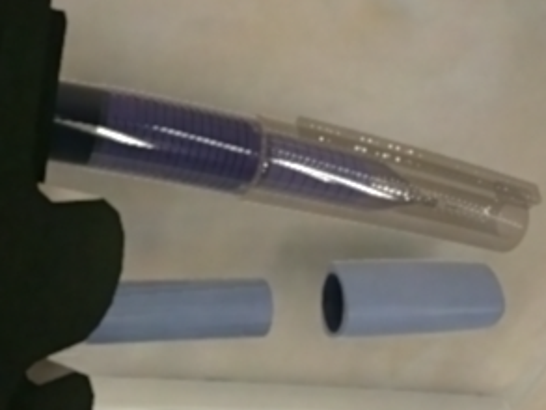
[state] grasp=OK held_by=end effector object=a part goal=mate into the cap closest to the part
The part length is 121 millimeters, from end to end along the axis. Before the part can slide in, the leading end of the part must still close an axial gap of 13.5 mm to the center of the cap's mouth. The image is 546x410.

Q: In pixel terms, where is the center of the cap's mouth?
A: (332, 303)
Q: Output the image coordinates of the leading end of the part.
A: (261, 307)
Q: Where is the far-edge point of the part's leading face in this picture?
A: (249, 307)
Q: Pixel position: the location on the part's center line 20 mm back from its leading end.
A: (132, 311)
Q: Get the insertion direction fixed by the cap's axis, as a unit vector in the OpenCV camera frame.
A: [0.99, -0.05, 0.12]
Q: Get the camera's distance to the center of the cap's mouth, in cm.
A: 12.5 cm
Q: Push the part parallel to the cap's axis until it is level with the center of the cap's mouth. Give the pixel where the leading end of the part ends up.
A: (343, 304)
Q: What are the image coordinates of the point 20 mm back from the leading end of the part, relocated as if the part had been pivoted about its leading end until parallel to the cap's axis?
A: (129, 312)
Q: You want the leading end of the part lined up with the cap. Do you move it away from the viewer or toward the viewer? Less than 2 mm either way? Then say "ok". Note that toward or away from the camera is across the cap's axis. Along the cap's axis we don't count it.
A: away
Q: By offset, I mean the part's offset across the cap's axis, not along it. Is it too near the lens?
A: Yes
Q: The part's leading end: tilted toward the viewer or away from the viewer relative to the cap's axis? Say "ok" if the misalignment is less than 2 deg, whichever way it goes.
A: away
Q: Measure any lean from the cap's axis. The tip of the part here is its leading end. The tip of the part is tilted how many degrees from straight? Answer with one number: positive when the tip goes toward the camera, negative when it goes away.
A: -7°
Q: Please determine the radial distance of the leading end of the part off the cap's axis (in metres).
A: 0.0048 m
